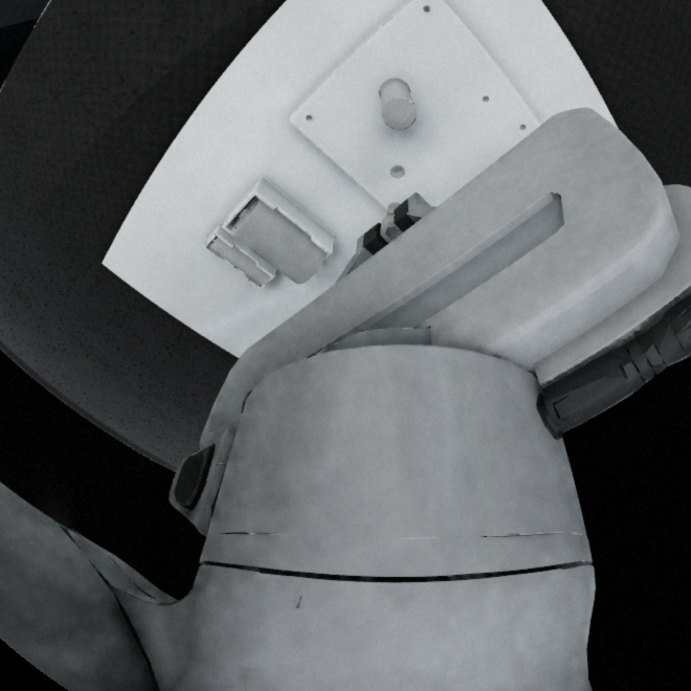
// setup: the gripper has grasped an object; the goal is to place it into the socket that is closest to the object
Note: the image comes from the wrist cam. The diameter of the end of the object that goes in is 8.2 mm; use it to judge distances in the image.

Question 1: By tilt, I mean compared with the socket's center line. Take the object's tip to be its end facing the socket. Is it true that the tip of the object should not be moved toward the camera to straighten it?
No

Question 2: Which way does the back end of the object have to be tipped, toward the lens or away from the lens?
Away from the lens

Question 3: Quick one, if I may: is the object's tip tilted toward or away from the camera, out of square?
Away

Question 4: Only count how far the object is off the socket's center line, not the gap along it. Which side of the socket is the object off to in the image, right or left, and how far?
Left, 4 mm

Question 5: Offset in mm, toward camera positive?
-9 mm

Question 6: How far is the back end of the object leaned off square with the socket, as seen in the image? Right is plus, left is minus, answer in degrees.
-4°
